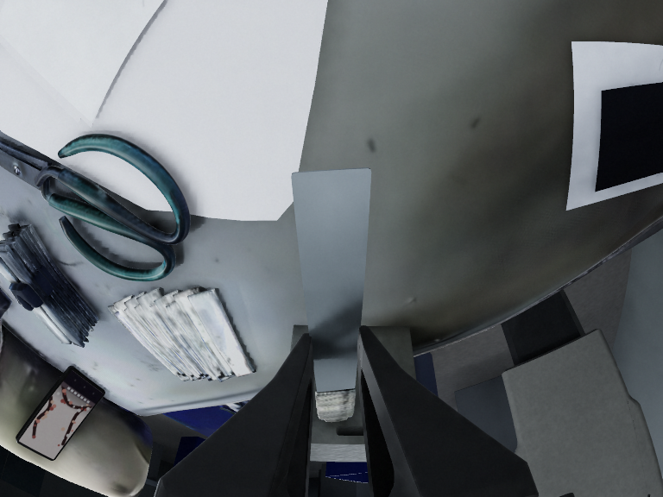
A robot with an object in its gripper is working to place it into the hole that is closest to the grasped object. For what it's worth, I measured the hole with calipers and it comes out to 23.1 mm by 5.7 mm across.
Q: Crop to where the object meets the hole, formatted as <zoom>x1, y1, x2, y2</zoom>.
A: <zoom>260, 340, 400, 480</zoom>
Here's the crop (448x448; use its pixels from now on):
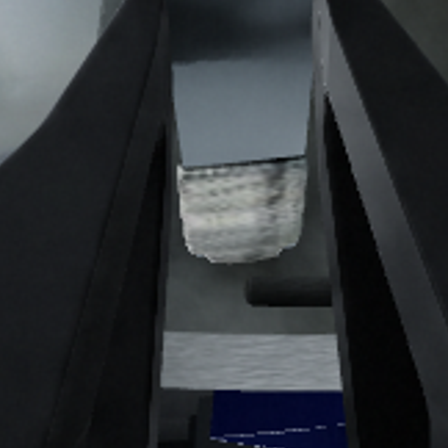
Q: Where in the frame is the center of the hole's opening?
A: (310, 291)
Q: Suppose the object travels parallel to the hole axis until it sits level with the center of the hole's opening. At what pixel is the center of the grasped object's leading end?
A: (244, 257)
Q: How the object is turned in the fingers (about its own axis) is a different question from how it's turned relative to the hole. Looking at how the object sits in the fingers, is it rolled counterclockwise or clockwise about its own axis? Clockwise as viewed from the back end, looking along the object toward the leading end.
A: Counterclockwise
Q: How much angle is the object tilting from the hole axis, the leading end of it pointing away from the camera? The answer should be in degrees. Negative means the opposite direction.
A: -1
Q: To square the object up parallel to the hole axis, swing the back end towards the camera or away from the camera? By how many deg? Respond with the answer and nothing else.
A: 1 degree towards
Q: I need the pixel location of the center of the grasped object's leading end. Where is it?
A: (244, 257)
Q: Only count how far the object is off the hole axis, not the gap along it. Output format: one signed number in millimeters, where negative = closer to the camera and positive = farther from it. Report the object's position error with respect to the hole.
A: 5
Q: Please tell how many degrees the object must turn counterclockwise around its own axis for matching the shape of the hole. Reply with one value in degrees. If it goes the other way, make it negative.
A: -8
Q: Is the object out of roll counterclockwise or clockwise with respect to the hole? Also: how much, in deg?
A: 8 degrees counterclockwise
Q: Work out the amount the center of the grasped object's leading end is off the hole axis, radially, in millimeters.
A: 13
